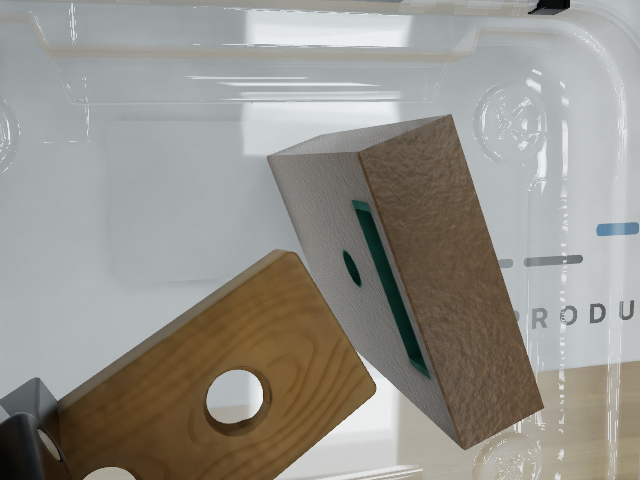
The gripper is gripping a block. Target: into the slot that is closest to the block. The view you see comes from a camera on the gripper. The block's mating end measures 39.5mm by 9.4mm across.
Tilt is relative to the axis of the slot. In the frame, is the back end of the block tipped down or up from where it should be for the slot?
down
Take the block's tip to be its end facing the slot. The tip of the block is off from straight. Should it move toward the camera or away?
toward
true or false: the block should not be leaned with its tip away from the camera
true
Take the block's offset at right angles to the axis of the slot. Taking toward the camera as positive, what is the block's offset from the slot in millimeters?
3.3 mm
